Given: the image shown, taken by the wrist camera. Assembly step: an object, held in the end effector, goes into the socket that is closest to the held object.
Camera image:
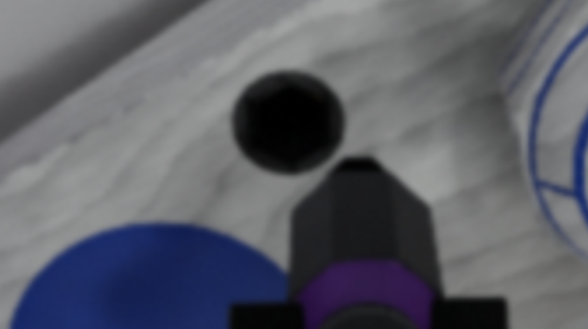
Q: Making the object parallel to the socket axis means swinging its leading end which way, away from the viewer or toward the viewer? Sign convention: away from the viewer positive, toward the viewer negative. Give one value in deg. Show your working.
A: Leading end at x=358, y=178
30 mm back along its center line: x=365, y=313
If it were straight, that would be at x=367, y=318
The difference has a component of 4.7 px toward the viewer
At about 9.53 px/mm, that's 4.7 / 9.53 = 0.5 mm
Its rear end leans asin(0.5 / 30) = 1° that way, so its leading end points away from the viewer
Answer: -1
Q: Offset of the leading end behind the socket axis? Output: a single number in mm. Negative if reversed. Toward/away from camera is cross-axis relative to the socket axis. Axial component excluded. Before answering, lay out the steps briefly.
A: Leading end at x=358, y=178, socket at x=288, y=123
Gap along the axis ≈ 20.4 mm
Pushed straight in, it lands at x=353, y=107
Its miss has a component of 14.9 px toward the viewer
Scale that way ≈ 7.48 px/mm
Offset = 14.9 / 7.48 = 2.0 mm
Answer: -2.0
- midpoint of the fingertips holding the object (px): x=365, y=302
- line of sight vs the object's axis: 24 degrees
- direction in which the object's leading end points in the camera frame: [-0.02, -0.38, 0.92]
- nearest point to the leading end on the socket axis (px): x=285, y=195
